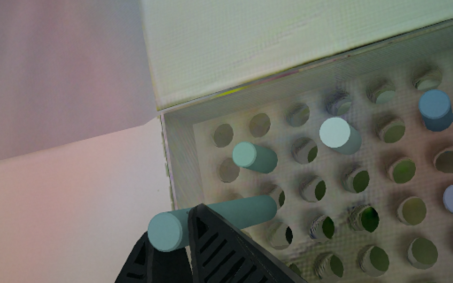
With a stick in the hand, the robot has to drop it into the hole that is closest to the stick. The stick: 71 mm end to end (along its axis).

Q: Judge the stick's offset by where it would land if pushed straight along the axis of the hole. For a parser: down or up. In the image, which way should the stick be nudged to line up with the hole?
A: up
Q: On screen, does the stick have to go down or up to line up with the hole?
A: Up
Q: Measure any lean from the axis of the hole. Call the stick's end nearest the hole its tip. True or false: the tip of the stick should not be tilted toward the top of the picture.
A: True
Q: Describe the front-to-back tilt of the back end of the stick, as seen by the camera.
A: Leaning toward the camera
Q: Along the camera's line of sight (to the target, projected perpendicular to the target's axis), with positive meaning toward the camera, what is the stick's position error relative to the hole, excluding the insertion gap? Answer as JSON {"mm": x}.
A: {"mm": -2}
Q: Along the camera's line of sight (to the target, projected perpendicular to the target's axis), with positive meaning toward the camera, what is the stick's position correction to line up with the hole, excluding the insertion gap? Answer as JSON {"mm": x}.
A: {"mm": 2}
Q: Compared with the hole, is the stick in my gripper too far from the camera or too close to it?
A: It's too far from the camera.
